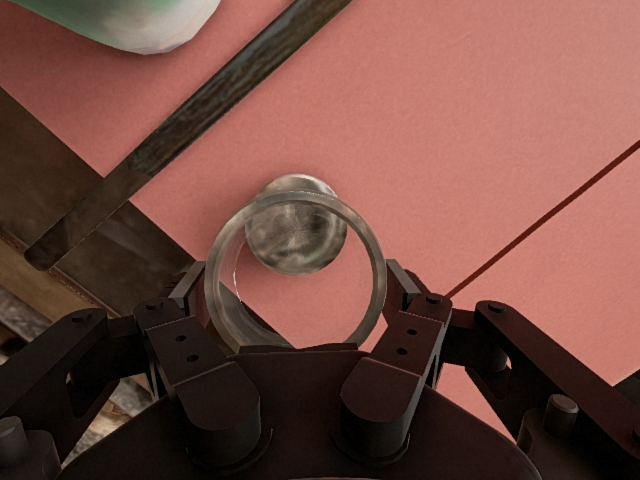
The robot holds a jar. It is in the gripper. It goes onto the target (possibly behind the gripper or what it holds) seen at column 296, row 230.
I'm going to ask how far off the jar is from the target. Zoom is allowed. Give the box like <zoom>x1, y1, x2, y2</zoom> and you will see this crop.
<zoom>130, 160, 420, 450</zoom>
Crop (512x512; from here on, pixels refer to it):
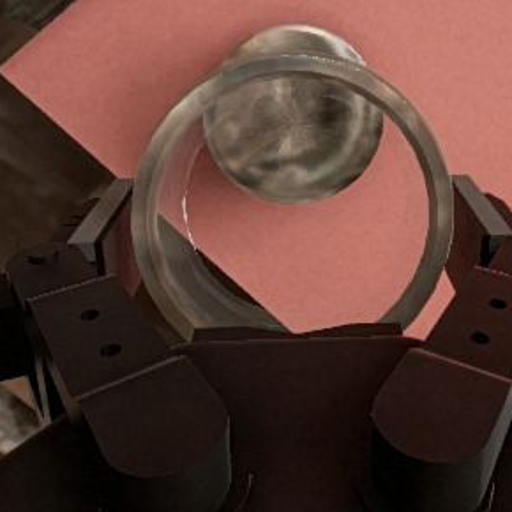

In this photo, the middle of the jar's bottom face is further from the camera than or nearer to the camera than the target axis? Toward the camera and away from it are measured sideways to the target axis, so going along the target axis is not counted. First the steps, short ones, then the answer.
Leading end at (297, 201), target at (293, 124)
Gap along the axis ≈ 45.8 mm
Pushed straight on, it lands at (298, 154)
Its miss has a component of 29.0 px further from the camera
Scale that way ≈ 2.5 px/mm
Offset = 29.0 / 2.5 = 11.6 mm
So: further

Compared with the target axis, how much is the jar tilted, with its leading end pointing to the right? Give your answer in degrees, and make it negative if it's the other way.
1

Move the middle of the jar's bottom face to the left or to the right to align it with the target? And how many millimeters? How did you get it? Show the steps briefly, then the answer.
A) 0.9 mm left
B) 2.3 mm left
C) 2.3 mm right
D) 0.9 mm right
Leading end at (297, 201), target at (293, 124)
Gap along the axis ≈ 45.8 mm
Pushed straight on, it lands at (298, 154)
Its miss has a component of 6.1 px to the right
Scale that way ≈ 2.63 px/mm
Offset = 6.1 / 2.63 = 2.3 mm
So: B

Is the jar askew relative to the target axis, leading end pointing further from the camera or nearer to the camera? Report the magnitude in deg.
21 degrees further
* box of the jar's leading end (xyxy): [180, 87, 410, 318]
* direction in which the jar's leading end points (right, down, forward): [-0.06, 0.06, 1.00]
